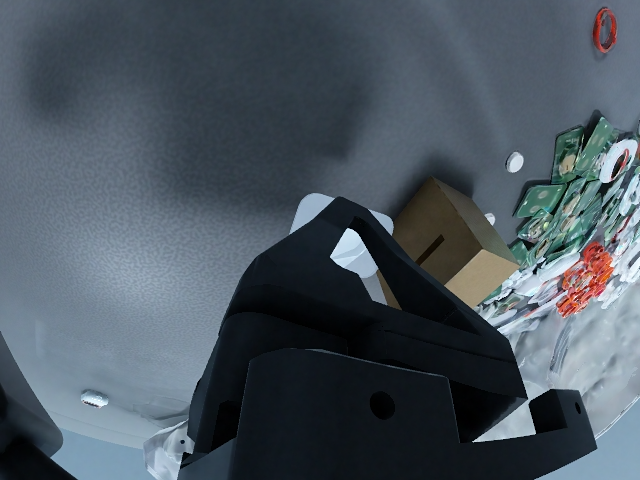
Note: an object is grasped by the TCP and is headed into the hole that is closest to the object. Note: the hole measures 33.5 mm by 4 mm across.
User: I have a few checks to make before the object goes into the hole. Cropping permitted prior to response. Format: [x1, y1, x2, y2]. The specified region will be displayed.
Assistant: [220, 90, 500, 370]
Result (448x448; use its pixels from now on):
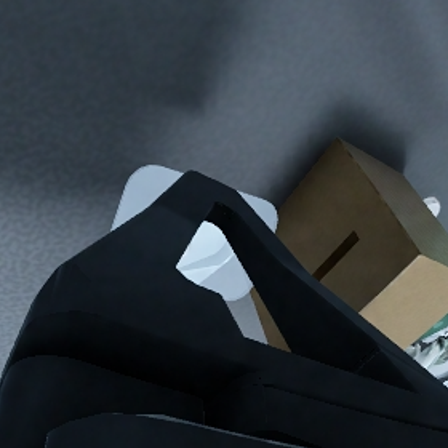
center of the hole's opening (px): [320, 272]
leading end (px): [263, 255]
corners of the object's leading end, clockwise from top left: [278, 214], [280, 216], [249, 295], [246, 293]
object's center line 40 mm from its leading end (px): [141, 224]
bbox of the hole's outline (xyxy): [285, 229, 359, 311]
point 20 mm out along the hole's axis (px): [271, 258]
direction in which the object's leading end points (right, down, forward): [0.88, 0.21, 0.43]
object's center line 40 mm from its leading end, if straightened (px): [142, 219]
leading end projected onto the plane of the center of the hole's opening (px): [304, 267]
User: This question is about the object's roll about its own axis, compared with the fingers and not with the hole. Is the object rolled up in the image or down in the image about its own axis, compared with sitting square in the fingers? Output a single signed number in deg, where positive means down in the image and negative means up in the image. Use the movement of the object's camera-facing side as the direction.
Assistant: -27
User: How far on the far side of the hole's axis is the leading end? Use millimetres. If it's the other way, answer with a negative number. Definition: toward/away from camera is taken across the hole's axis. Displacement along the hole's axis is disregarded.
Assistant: 7.8
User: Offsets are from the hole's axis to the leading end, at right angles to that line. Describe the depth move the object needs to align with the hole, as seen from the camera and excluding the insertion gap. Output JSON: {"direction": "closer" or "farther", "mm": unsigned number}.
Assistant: {"direction": "closer", "mm": 7.8}
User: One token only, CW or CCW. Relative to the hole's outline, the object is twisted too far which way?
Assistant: CCW
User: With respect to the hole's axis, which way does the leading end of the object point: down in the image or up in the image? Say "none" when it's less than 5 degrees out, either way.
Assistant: none
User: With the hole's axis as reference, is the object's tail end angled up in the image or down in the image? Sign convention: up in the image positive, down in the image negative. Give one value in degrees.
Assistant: -2
